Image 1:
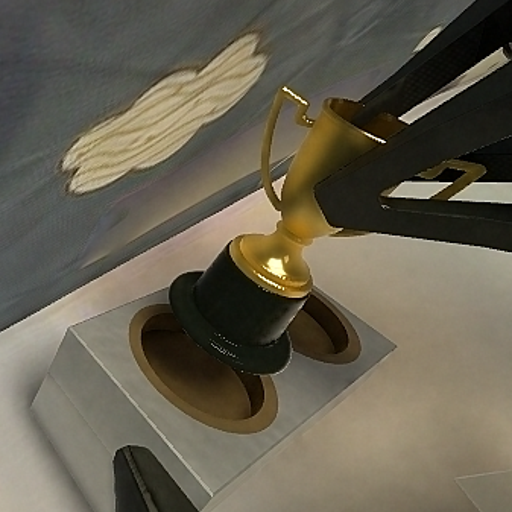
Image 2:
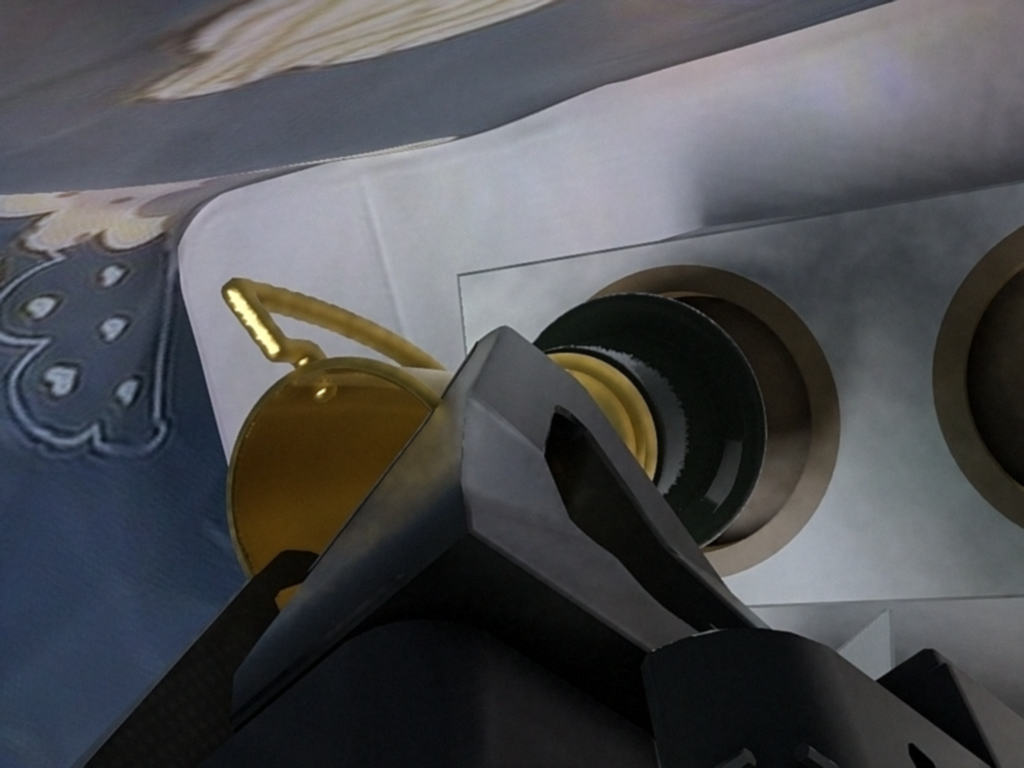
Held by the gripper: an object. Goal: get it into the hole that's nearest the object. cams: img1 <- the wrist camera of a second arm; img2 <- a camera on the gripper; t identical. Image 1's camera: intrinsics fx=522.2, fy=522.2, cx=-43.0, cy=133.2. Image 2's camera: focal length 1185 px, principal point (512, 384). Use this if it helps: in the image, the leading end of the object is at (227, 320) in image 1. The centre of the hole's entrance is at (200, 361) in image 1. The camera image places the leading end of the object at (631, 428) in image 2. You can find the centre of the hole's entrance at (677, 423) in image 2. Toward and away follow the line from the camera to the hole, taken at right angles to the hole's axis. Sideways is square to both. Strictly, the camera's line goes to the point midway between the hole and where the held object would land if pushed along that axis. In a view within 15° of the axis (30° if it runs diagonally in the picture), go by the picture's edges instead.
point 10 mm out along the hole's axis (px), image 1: (210, 345)
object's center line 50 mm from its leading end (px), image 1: (296, 230)
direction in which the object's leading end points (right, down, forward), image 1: [-0.22, 0.82, 0.52]
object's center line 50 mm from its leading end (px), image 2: (519, 459)
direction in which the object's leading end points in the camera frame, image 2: [0.41, -0.05, 0.91]
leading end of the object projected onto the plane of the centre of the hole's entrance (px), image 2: (671, 424)
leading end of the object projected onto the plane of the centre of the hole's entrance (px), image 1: (199, 362)

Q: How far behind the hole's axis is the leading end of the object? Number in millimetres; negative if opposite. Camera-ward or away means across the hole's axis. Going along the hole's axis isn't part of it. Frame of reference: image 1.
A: -1.2

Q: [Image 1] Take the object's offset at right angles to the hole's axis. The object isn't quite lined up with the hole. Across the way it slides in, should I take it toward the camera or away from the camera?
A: away

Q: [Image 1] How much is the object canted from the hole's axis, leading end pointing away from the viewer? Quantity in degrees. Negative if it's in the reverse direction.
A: 2

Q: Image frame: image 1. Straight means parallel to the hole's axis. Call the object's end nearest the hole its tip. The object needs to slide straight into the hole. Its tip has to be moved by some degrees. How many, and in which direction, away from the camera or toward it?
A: 2 degrees, toward the camera.

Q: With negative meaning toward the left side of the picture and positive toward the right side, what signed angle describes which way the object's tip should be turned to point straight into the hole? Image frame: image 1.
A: +3°

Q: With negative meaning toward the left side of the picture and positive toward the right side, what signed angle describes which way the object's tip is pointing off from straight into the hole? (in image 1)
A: -3°
